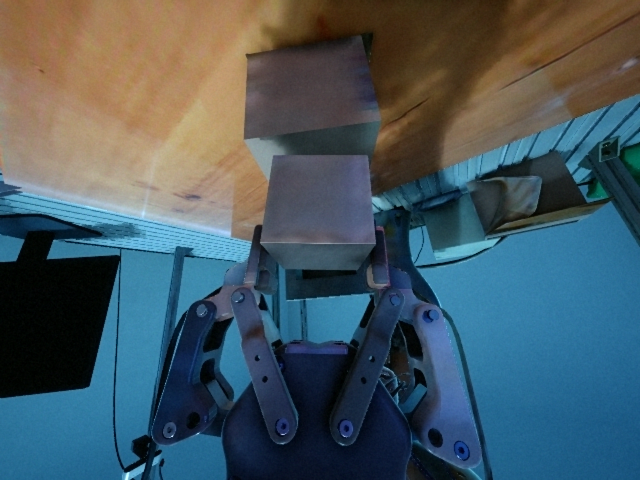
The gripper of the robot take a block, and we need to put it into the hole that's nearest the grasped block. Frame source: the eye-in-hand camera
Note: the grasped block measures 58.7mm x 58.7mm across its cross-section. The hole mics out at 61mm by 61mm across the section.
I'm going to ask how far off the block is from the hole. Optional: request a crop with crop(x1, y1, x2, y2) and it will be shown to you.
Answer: crop(270, 160, 400, 290)
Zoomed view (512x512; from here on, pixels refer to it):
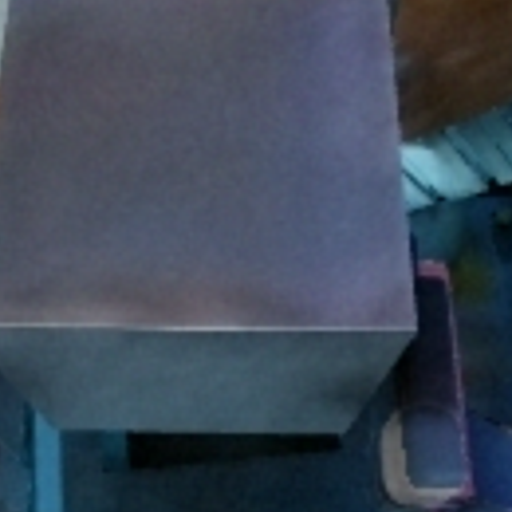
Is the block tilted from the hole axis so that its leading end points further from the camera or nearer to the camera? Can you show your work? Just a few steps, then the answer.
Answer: Leading end at (200, 298)
50 mm back along its center line: (194, 170)
If it were straight, that would be at (163, 194)
The difference has a component of 13.3 px further from the camera
At about 5.89 px/mm, that's 13.3 / 5.89 = 2.3 mm
Its rear end leans asin(2.3 / 50) = 3° that way, so its leading end points nearer to the camera
Final answer: Nearer
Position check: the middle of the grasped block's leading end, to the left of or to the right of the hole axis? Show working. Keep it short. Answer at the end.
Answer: Leading end at (200, 298), hole at (209, 345)
Gap along the axis ≈ 39.7 mm
Pushed straight in, it lands at (217, 345)
Its miss has a component of 7.2 px to the right
Scale that way ≈ 3.77 px/mm
Offset = 7.2 / 3.77 = 1.9 mm
Final answer: Right
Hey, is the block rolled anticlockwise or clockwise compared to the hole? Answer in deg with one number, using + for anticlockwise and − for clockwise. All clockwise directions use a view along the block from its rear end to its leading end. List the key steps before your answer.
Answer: Across its leading end, its midline runs from (64, 296) to (337, 299)
Matched to the hole, that would run from (64, 309) to (336, 287)
So it's rolled about 6° clockwise
Final answer: -6
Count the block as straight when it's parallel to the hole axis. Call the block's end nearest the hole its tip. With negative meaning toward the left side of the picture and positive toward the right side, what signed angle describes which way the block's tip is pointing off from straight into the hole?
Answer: -6°
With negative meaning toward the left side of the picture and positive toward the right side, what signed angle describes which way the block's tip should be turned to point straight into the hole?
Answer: +6°
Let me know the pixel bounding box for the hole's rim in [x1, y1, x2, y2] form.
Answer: [92, 226, 341, 472]
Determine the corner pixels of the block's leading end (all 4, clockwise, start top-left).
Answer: (76, 179), (331, 181), (344, 435), (52, 430)
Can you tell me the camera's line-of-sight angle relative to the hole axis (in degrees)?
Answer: 16
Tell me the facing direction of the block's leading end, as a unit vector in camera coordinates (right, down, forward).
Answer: [0.02, 0.37, 0.93]
